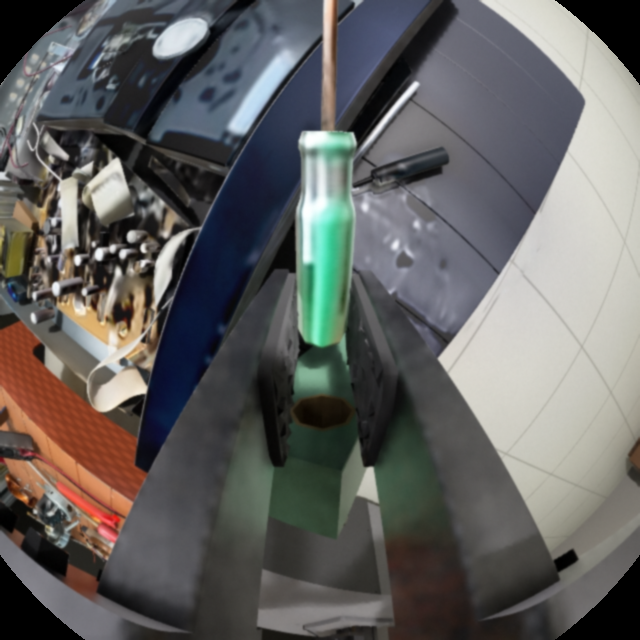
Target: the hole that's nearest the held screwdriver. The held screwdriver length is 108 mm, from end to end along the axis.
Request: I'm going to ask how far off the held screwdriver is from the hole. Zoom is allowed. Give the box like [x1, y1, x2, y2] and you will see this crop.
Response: [130, 140, 470, 480]
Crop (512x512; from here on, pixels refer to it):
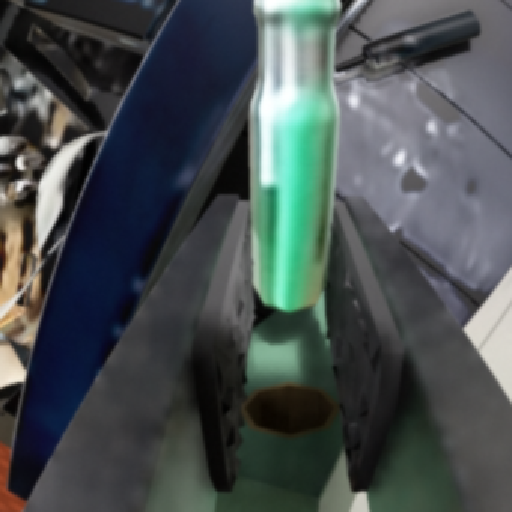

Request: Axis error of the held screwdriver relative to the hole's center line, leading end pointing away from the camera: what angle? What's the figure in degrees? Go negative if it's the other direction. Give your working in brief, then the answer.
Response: If it were straight, the held screwdriver would be seen about 72° from end-on
It's seen about 47° from end-on
Its rear end leans 72 - 47 = 25° closer to the camera, so its leading end points farther from the camera
Answer: +25

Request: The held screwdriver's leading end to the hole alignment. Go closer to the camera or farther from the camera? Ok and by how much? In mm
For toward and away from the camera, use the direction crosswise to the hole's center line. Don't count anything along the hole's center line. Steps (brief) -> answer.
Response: Leading end at (289, 293), hole at (289, 407)
Gap along the axis ≈ 25.4 mm
Pushed straight in, it lands at (289, 402)
Its miss has a component of 4.7 px farther from the camera
Scale that way ≈ 2.5 px/mm
Offset = 4.7 / 2.5 = 1.9 mm
Answer: 1.9 mm closer

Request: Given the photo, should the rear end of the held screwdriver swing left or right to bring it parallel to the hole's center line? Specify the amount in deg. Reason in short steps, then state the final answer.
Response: Leading end at (289, 293)
30 mm back along its center line: (293, 148)
If it were straight, that would be at (289, 136)
The difference has a component of 4.0 px right
At about 5.94 px/mm, that's 4.0 / 5.94 = 0.7 mm
Its rear end leans asin(0.7 / 30) = 1° that way, so its leading end points left
Answer: 1 degree left
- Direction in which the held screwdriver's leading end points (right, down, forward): [-0.02, 0.77, 0.64]
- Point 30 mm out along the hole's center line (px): (289, 272)
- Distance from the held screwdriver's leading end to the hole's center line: 1.9 mm
